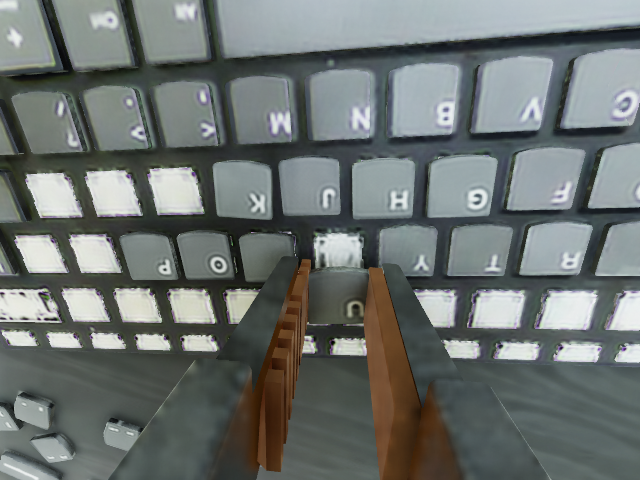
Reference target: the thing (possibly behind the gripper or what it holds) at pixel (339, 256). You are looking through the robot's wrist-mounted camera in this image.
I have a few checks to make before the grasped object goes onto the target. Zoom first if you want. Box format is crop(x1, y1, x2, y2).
crop(270, 220, 390, 340)
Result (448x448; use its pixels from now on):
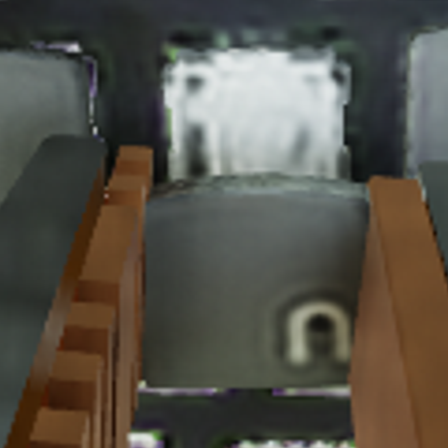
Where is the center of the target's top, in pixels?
(257, 136)
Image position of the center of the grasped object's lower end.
(252, 276)
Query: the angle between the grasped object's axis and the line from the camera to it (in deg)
35.7°
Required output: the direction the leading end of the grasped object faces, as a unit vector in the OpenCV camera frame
[0.07, -0.43, 0.90]
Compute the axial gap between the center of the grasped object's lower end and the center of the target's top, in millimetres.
15 mm
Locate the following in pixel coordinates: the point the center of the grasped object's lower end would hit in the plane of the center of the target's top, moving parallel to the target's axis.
(260, 170)
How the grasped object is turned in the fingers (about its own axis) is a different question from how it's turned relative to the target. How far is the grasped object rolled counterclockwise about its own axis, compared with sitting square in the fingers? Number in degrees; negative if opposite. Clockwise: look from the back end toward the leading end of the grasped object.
6.6
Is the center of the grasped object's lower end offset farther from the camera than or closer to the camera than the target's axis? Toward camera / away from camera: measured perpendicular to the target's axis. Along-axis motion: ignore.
farther
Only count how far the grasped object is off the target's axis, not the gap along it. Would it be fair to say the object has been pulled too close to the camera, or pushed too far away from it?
pushed
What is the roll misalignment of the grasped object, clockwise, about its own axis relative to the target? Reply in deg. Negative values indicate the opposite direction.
-0.7
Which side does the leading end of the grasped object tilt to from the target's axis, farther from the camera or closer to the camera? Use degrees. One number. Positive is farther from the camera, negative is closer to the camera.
-3.5
